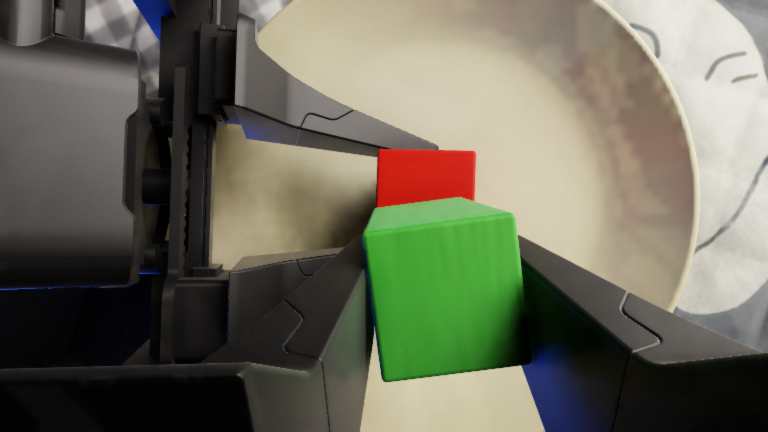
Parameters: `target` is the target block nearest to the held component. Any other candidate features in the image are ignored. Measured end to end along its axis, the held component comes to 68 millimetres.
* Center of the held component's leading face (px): x=422, y=246
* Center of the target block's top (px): x=424, y=198
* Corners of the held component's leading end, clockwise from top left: x=373, y=208, x=461, y=196, x=472, y=284, x=384, y=296
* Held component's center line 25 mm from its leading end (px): x=429, y=260
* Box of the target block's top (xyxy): [373, 148, 476, 250]
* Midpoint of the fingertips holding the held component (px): x=429, y=259
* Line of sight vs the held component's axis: 9.0°
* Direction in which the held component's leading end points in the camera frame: [0.01, -0.08, 1.00]

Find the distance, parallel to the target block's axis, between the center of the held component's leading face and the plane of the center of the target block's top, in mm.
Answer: Can't tell exactly from nearly end-on: about 0 to 15 mm. A look from the side would help.
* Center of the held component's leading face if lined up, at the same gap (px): x=424, y=198
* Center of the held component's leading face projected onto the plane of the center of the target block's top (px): x=423, y=245
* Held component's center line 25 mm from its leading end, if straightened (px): x=419, y=252

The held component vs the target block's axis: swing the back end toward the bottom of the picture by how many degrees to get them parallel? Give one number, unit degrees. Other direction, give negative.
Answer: -4.8

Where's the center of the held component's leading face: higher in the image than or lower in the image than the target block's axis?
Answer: Lower

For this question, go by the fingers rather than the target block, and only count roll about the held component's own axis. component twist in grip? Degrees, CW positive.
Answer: -5.8°

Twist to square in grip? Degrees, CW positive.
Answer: +5.8°

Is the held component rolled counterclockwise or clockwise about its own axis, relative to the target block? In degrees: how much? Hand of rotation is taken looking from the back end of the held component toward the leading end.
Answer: 9.1° counterclockwise

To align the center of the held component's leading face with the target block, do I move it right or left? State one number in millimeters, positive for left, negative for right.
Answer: -0.4
